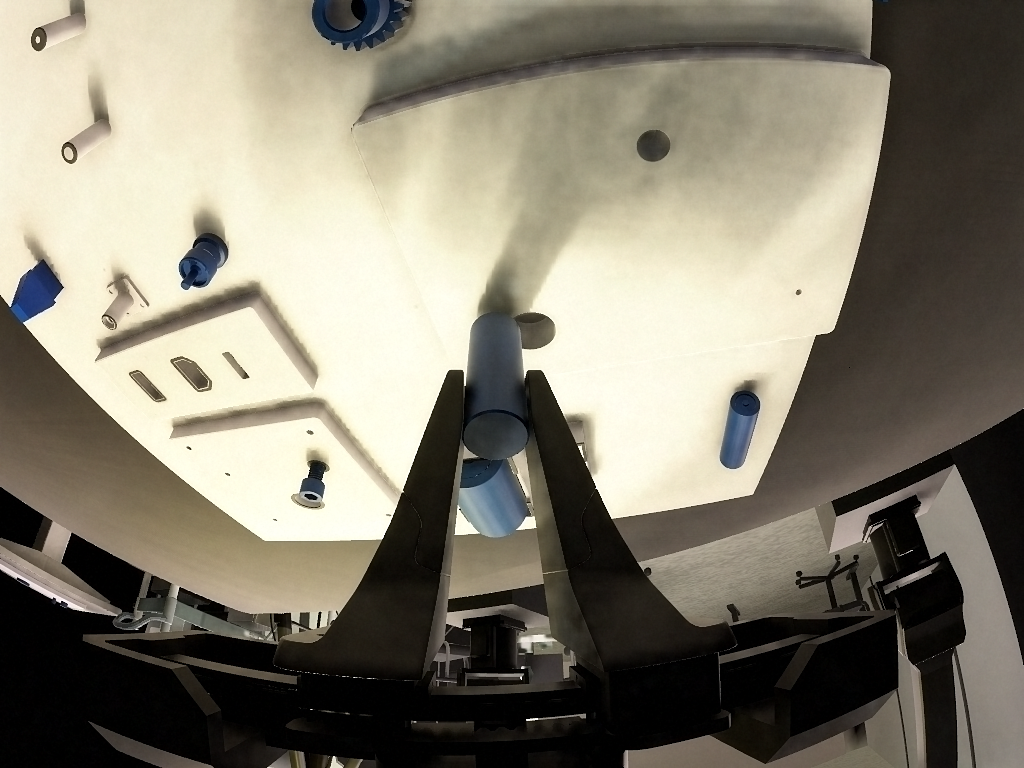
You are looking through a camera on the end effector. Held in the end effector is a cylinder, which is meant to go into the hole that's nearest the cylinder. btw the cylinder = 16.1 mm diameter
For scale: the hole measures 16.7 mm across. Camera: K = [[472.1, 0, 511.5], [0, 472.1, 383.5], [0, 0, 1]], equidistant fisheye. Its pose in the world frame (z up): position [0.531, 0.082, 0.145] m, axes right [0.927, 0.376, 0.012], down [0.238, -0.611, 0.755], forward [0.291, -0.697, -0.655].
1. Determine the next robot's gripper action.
Tilt the cylinder's rear end 13° away from the camera, pivoting on its leading end. Move the cylinder 11.7 mm right and 4.4 mm away from the camera. Then slide it straight in.
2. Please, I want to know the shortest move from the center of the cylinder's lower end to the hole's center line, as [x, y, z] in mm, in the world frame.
[12.5, 0.5, 0.0]
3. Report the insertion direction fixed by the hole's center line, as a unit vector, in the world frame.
[0.00, 0.00, -1.00]
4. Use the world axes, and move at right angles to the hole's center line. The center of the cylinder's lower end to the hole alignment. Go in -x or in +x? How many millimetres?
12.5 mm +x
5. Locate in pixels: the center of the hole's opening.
[530, 331]
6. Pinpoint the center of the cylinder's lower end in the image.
[495, 333]
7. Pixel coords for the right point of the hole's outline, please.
[556, 331]
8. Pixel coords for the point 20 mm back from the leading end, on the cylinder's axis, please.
[495, 368]
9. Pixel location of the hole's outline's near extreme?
[531, 312]
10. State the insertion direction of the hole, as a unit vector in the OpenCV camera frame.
[-0.01, -0.76, 0.66]
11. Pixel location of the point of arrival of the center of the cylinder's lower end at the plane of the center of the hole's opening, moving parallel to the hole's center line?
[495, 322]
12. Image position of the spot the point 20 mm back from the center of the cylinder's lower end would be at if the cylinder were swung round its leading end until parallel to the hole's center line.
[494, 380]
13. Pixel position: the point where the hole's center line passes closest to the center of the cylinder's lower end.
[531, 342]
